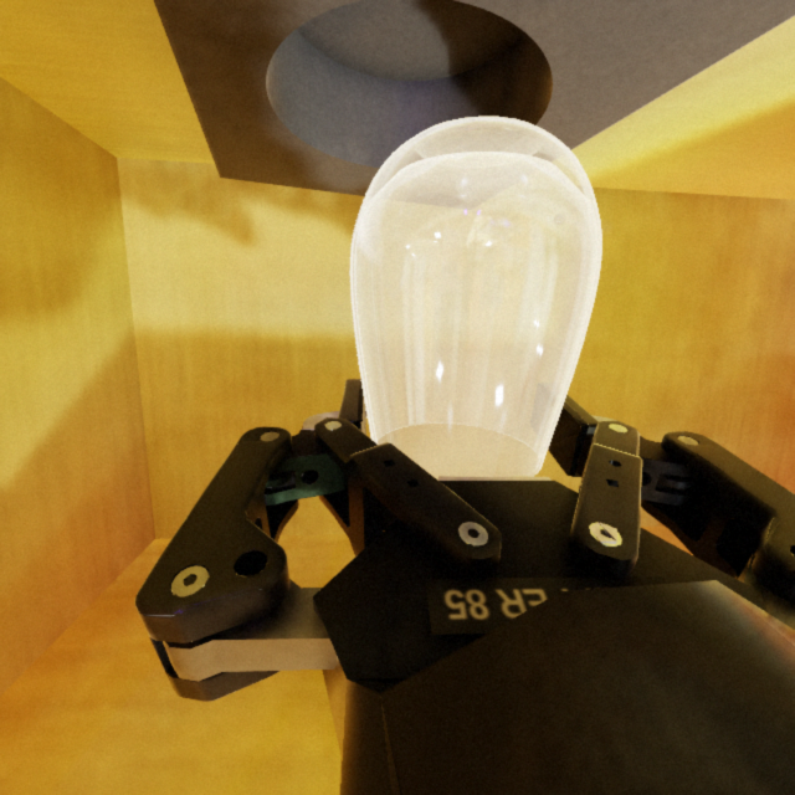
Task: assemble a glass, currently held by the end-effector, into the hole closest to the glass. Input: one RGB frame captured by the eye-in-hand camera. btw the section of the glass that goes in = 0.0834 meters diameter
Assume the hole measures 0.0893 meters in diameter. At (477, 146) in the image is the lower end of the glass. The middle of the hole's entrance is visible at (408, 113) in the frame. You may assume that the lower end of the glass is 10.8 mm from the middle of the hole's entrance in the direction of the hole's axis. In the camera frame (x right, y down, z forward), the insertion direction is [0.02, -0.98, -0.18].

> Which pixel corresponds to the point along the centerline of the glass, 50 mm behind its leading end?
(465, 302)
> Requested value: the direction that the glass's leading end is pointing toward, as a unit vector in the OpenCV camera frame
[0.03, -0.97, -0.25]
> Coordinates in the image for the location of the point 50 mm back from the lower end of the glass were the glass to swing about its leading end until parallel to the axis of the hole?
(469, 302)
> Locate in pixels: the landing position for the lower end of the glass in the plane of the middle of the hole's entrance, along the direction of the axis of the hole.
(479, 110)
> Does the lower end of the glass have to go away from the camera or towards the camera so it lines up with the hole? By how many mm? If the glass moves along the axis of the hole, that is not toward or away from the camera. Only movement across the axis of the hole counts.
Away, 0.8 mm
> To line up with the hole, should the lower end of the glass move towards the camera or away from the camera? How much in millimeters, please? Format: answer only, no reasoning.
Away, 0.8 mm
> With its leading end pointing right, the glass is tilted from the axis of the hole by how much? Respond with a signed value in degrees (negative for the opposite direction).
+1
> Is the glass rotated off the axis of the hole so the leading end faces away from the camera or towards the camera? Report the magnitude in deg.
Towards, 4 degrees
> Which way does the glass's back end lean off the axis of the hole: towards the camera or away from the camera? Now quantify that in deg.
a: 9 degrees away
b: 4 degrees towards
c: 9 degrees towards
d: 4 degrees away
d
